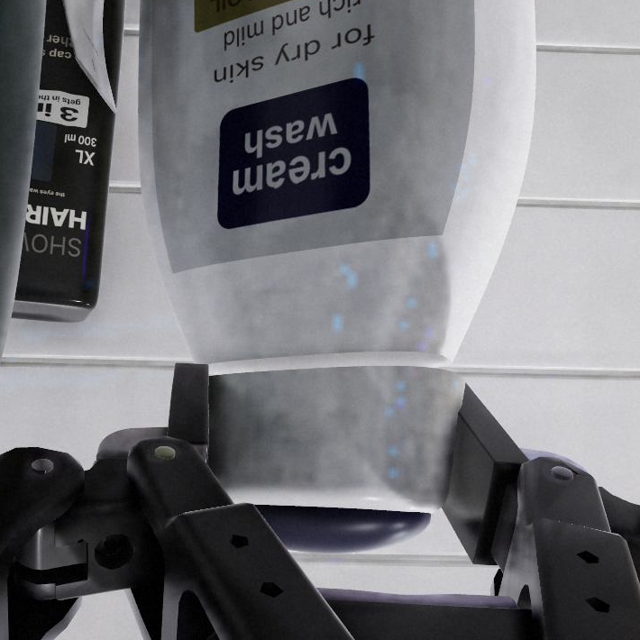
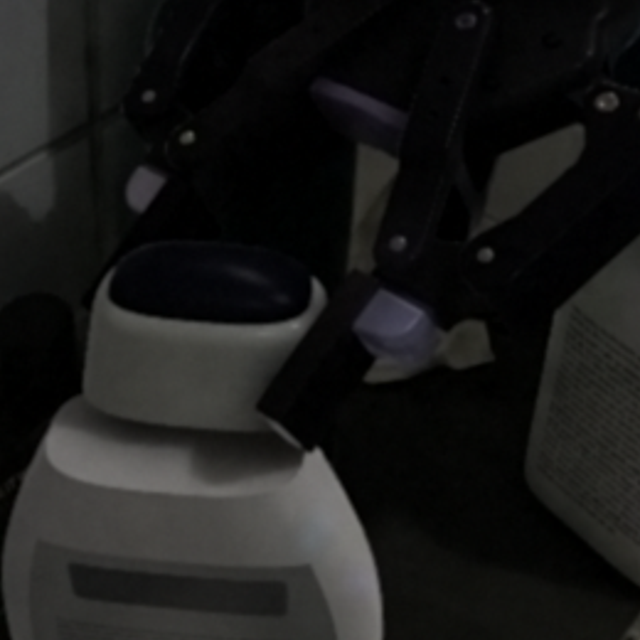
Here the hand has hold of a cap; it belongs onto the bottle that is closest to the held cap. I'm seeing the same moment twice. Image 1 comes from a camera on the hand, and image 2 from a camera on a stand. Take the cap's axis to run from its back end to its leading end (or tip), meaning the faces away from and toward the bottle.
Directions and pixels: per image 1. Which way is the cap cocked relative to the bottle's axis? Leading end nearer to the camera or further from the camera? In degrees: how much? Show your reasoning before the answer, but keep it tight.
If it were straight, the cap would be seen about 83° from end-on
It's seen about 80° from end-on
Its back end leans 83 - 80 = 3° nearer to the camera, so its leading end points further from the camera
Answer: Further, 3 degrees

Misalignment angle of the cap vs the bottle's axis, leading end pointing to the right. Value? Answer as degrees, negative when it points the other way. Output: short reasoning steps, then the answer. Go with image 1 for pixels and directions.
Leading end at (318, 383)
30 mm back along its center line: (317, 528)
If it were straight, that would be at (320, 528)
The difference has a component of 3.5 px to the left
At about 4.92 px/mm, that's 3.5 / 4.92 = 0.7 mm
Its back end leans asin(0.7 / 30) = 1° that way, so its leading end points to the right
Answer: 1

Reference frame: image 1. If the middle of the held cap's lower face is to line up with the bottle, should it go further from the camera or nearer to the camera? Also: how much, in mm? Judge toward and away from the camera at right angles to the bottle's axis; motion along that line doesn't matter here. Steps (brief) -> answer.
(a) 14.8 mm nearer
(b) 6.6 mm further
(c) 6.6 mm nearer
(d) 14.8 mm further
Image 1: leading end at (318, 383), bottle at (318, 366)
Image 2: leading end at (210, 380), bottle at (175, 439)
Let g be the gap along the axis, d the offset away from image 1's camera, and s the offset to the right in image 1
s ≈ 0.1 mm
In image 1 it looks 3.7 mm out along the axis: 0.99 g + 0.14 d = 3.7
In image 2 it looks 12.5 mm out along the axis: 0.7 g - 0.57 d - 0.43 s = 12.5
Solving: g = 5.8 mm, d = -14.8 mm
Answer: d
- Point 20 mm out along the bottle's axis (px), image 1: (319, 452)
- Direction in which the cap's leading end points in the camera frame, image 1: [0.05, -0.97, 0.26]
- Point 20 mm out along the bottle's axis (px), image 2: (171, 373)
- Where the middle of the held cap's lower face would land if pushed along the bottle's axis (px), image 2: (211, 399)
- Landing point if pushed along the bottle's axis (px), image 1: (318, 356)

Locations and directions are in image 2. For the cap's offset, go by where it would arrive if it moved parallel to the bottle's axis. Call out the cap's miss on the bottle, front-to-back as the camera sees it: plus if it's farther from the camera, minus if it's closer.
+11.9 mm

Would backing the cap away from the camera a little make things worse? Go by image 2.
Yes
